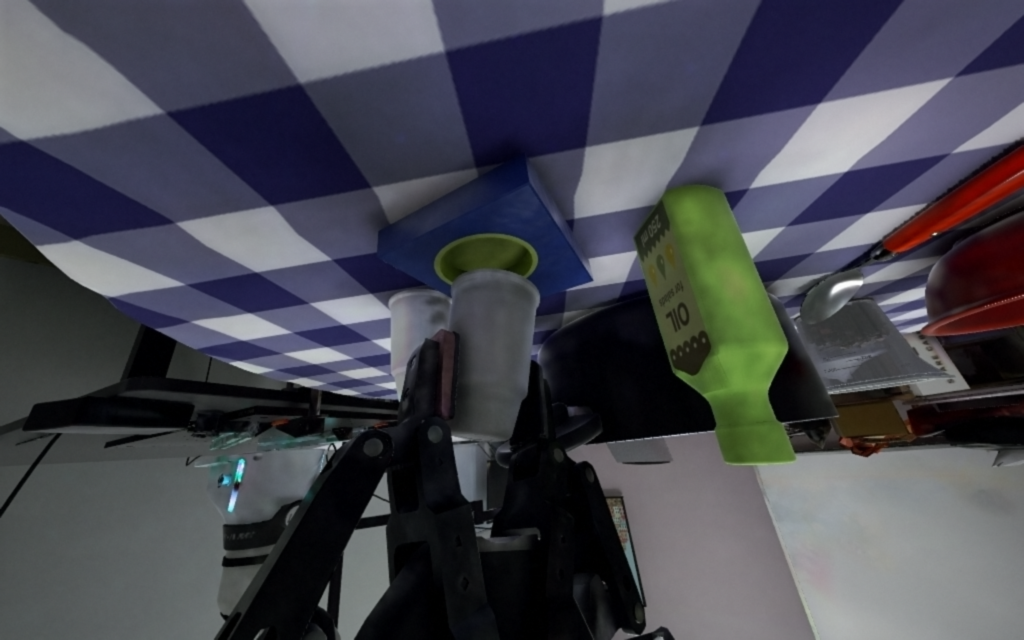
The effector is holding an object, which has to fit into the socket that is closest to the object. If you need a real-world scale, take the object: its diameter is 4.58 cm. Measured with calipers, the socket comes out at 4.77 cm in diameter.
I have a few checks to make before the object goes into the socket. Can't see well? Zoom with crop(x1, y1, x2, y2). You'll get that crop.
crop(290, 140, 650, 500)
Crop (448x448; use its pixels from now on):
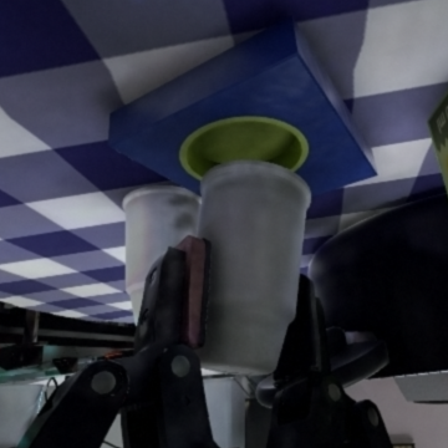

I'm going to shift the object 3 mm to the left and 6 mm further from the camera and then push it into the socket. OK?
No. That move goes the wrong way. Tilt the object's back end 11° to the right and 5° further from the camera, pivoting on its leading end. Move the object 3 mm to the left and 6 mm nearer to the camera. Then guide it straight in.

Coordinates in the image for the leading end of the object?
(256, 192)

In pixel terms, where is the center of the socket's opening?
(245, 157)

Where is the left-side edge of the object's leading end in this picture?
(201, 188)

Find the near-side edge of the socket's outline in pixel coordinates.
(241, 121)

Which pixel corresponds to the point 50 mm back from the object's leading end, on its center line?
(240, 311)

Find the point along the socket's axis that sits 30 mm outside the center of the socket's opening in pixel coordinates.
(251, 223)

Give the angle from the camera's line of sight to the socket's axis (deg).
58°

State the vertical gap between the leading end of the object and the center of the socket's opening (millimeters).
14 mm

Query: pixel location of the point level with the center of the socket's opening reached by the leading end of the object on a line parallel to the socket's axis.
(253, 163)

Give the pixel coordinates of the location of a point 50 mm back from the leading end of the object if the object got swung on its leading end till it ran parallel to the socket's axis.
(267, 313)
